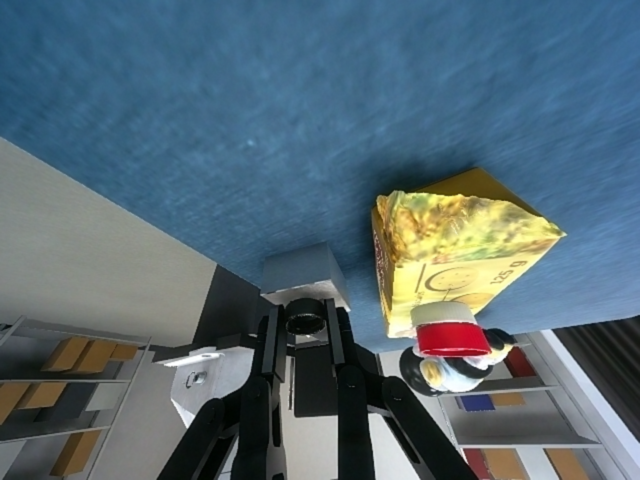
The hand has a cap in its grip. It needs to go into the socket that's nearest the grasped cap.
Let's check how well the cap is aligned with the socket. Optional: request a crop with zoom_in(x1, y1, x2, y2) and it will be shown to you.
zoom_in(260, 250, 360, 350)
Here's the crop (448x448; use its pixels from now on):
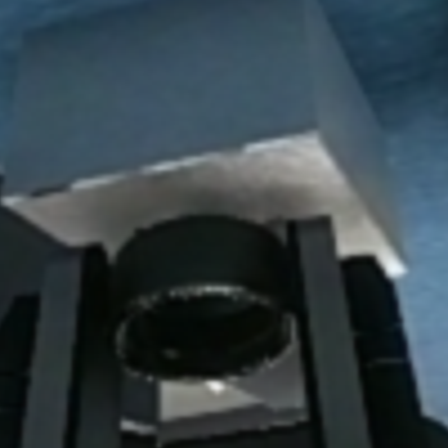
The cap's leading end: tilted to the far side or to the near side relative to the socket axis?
far side
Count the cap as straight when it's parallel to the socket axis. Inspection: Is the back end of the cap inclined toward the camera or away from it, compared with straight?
The back end is inclined 12° toward the camera.
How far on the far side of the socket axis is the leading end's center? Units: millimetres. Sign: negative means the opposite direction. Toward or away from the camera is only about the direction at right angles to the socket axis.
-8.5
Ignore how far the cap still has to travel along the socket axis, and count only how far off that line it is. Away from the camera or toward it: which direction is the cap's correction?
Away from the camera.
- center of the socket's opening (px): (214, 243)
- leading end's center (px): (201, 261)
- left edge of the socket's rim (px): (126, 247)
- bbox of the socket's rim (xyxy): [126, 208, 300, 272]
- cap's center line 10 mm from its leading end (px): (203, 326)
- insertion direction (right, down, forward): [-0.07, -0.78, 0.63]
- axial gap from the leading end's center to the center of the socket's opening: 5.8 mm
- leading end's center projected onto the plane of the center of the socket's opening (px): (200, 223)
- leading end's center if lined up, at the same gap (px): (215, 279)
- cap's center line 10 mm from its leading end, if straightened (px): (203, 331)
